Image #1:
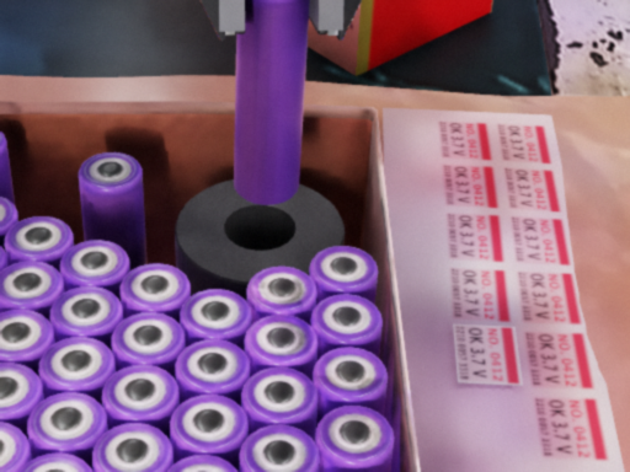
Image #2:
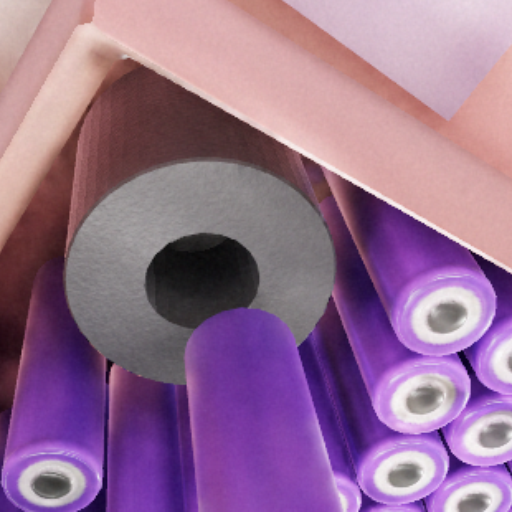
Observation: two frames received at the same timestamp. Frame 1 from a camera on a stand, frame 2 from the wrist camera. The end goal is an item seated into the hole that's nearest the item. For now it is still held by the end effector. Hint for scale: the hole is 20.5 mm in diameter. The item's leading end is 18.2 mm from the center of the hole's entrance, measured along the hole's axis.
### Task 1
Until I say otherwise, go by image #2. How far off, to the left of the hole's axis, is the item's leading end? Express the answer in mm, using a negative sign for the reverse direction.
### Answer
-4.4
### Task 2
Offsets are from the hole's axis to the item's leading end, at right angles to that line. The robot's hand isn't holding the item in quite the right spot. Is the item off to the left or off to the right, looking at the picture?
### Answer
It's off to the right.
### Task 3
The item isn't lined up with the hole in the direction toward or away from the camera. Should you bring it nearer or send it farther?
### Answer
Nearer
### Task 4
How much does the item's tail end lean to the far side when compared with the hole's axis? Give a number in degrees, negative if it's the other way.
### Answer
-1
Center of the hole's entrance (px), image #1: [260, 227]
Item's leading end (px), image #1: [266, 186]
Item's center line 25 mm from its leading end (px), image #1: [269, 111]
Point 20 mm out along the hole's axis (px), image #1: [261, 171]
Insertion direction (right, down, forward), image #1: [-0.04, 0.77, 0.64]
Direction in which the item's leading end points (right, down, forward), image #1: [-0.06, 0.78, 0.63]
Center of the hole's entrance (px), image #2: [202, 282]
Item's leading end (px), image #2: [239, 350]
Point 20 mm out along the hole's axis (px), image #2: [212, 353]
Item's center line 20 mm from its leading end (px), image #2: [256, 437]
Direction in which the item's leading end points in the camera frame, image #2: [-0.12, -0.51, 0.85]
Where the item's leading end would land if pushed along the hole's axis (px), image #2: [228, 286]
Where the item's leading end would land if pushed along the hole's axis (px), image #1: [265, 237]
